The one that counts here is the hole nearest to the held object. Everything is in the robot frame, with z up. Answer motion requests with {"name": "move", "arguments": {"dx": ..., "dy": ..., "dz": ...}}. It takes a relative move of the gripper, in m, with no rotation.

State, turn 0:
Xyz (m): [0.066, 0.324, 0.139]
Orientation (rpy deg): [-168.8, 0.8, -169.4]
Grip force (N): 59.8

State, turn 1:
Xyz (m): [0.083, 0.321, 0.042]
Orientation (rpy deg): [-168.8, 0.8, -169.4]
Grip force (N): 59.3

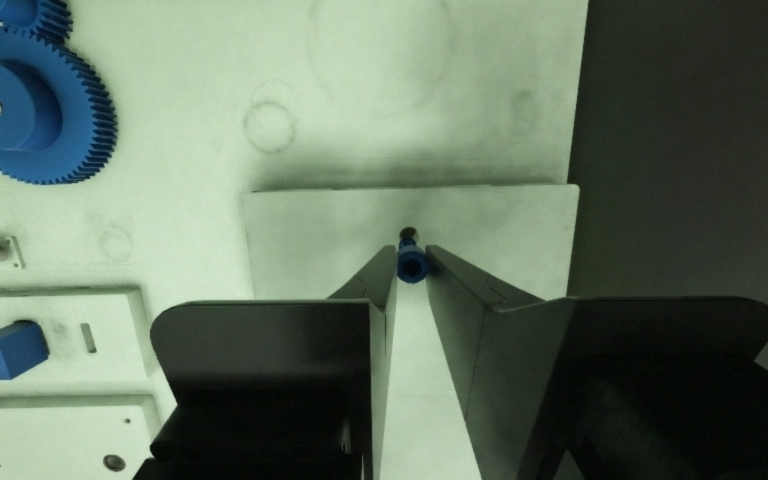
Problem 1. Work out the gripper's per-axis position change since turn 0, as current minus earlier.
[0.017, -0.003, -0.097]
